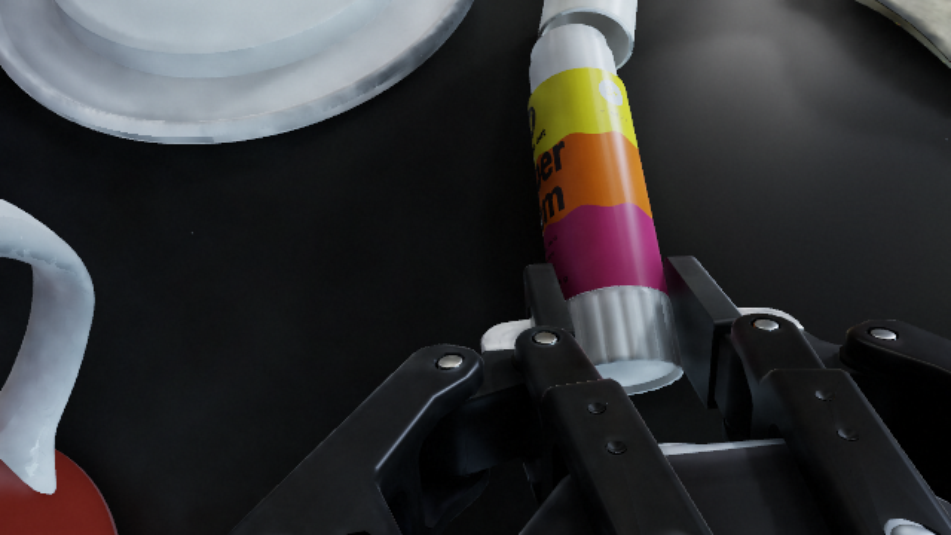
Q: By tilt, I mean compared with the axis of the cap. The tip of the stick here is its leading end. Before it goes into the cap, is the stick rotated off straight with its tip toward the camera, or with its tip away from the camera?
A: It's rotated with its tip away from the camera.

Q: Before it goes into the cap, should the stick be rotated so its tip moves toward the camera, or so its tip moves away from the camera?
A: It should be rotated so its tip moves toward the camera.

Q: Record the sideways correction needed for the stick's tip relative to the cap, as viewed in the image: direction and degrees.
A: Right, 13°

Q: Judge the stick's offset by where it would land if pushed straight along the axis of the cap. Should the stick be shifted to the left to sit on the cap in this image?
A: No
